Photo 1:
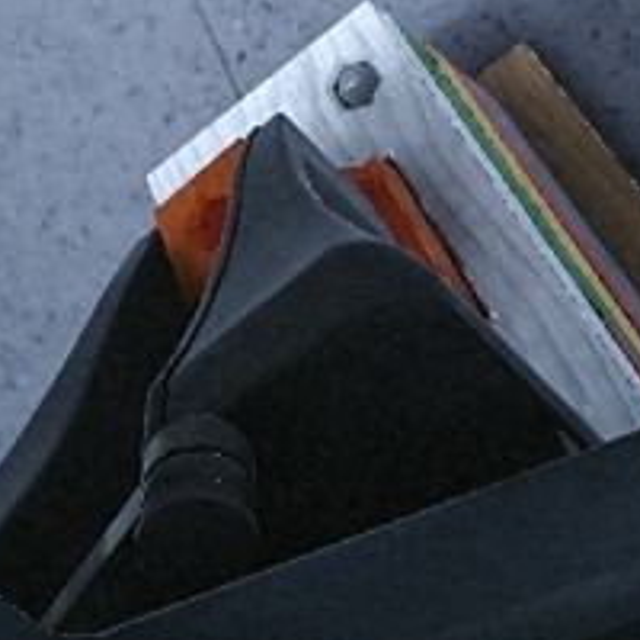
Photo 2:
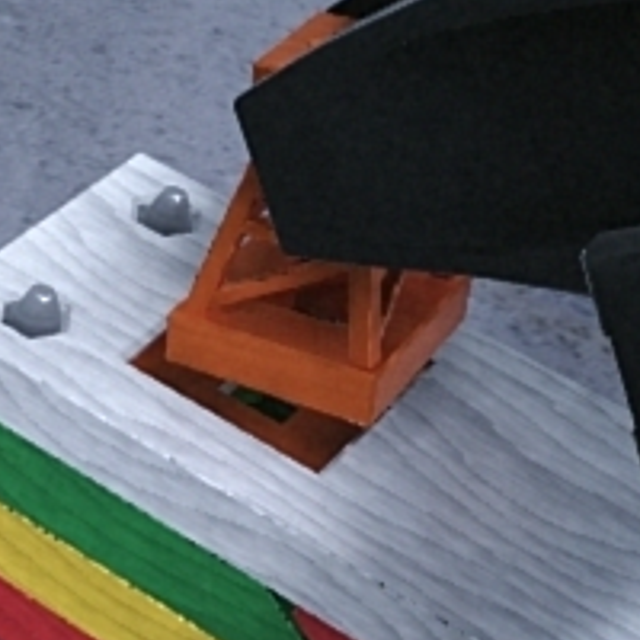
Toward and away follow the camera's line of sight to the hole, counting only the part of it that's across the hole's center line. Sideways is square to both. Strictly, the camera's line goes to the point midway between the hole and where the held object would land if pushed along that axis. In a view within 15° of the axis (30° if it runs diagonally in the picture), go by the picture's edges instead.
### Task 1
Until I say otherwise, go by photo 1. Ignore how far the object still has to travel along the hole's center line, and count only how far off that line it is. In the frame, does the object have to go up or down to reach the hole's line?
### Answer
It has to go up in the frame.
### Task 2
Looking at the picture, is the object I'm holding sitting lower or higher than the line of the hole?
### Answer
lower
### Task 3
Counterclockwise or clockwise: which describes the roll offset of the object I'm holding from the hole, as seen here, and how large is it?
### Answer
Counterclockwise, 2°.
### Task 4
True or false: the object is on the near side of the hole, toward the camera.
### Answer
True
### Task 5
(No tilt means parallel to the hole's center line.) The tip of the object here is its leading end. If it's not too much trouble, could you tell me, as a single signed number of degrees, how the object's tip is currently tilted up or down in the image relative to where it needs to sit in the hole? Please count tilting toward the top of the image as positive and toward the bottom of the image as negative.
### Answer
-7°
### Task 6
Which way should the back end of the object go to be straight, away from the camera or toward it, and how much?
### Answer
Toward the camera, 9 degrees.
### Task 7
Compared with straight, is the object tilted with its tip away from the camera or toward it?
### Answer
It's tilted with its tip toward the camera.
